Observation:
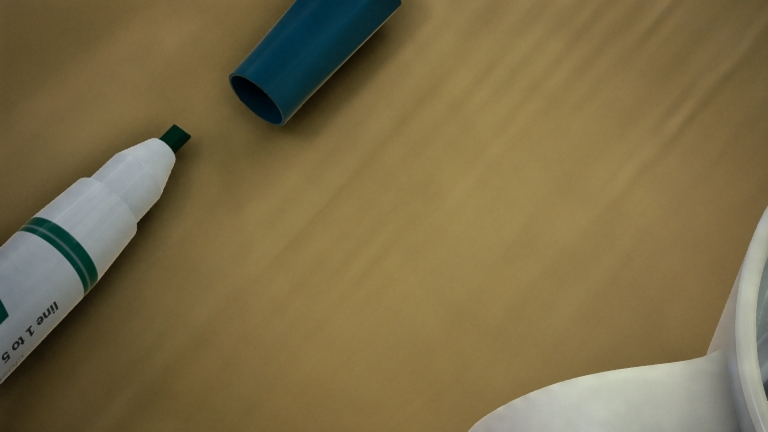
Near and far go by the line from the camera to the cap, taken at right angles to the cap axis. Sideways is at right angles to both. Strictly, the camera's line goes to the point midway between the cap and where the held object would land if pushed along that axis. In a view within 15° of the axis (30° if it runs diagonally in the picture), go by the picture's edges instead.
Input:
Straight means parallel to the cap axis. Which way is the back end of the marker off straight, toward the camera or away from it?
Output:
Toward the camera, by 9°.

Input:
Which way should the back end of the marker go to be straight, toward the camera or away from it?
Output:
Away from the camera, by 9°.

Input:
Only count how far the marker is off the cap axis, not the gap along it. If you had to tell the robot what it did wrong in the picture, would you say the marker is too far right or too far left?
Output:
I'd say it's too far left.

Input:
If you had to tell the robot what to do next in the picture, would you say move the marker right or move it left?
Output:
I'd say move it right.

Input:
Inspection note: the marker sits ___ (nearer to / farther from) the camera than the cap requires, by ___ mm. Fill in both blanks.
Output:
Farther from, 7.9 mm
